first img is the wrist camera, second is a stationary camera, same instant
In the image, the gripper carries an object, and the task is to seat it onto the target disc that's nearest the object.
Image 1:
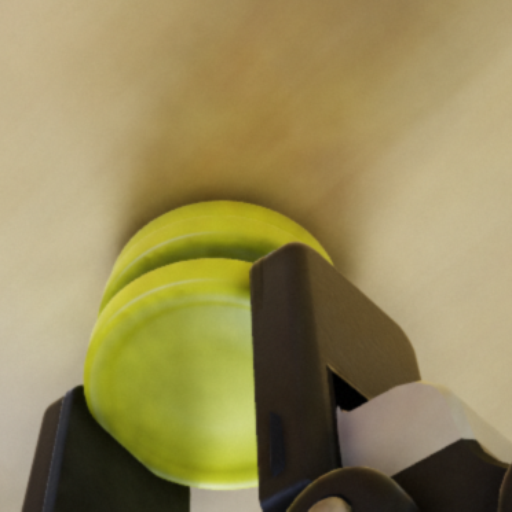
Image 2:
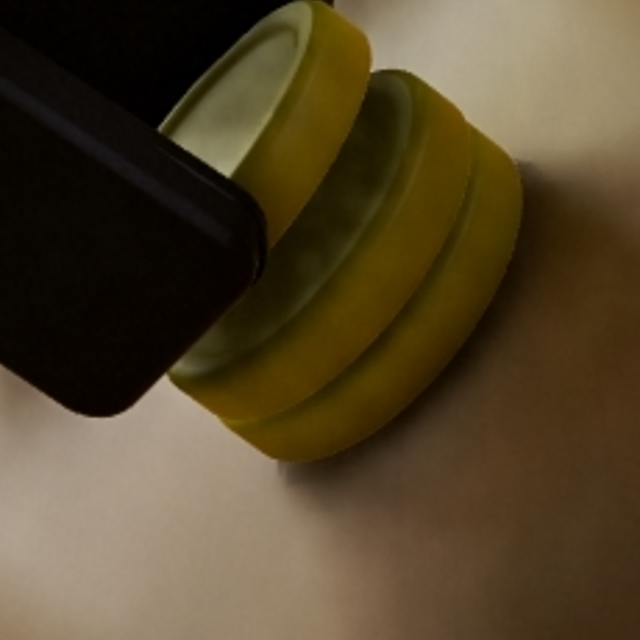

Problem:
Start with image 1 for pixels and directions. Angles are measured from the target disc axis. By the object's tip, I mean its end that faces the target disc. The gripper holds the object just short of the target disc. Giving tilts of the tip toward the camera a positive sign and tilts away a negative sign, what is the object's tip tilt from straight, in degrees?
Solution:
+4°
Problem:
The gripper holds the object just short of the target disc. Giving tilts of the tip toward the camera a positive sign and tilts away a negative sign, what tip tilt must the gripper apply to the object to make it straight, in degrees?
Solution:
-4°
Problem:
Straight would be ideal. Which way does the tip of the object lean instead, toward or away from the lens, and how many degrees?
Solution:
Toward the lens, 4°
